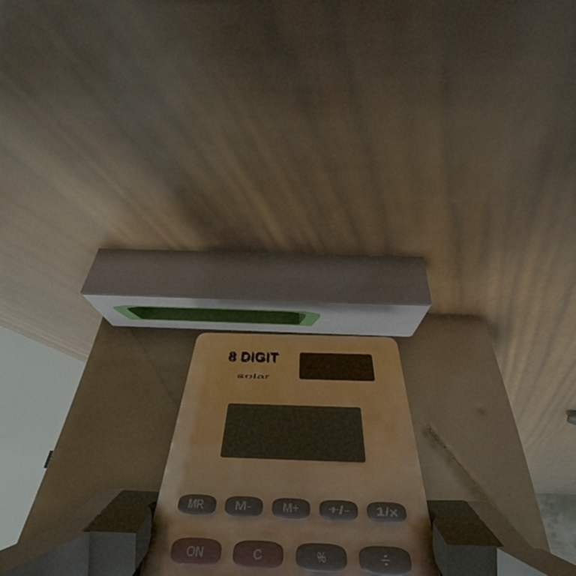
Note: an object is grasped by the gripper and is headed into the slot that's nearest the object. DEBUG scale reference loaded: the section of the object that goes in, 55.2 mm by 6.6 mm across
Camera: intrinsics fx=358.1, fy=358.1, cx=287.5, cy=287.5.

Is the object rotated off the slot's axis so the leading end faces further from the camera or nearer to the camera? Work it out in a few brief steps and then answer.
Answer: If it were straight, the object would be seen about 66° from end-on
It's seen about 57° from end-on
Its tail end leans 66 - 57 = 9° nearer to the camera, so its leading end points further from the camera
So: further

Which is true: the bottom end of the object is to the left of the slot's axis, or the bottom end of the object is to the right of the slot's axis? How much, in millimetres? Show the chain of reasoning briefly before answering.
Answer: Leading end at [296, 337], slot at [216, 315]
Gap along the axis ≈ 11.0 mm
Pushed straight in, it lands at [297, 304]
Its miss has a component of 78.5 px to the right
Scale that way ≈ 3.23 px/mm
Offset = 78.5 / 3.23 = 24.3 mm
So: right, 24.3 mm

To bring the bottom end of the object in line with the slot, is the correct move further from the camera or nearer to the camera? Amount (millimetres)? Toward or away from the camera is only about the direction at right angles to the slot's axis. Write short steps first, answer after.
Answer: Leading end at [296, 337], slot at [216, 315]
Gap along the axis ≈ 11.0 mm
Pushed straight in, it lands at [297, 304]
Its miss has a component of 20.3 px nearer to the camera
Scale that way ≈ 1.53 px/mm
Offset = 20.3 / 1.53 = 13.3 mm
So: further, 13.3 mm

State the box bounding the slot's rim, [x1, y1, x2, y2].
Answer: [130, 306, 305, 324]

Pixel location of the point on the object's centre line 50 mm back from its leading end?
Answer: [290, 560]

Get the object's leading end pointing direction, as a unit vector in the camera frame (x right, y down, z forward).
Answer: [0.04, -0.76, 0.65]

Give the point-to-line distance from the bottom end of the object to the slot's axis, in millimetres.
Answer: 27.7 mm
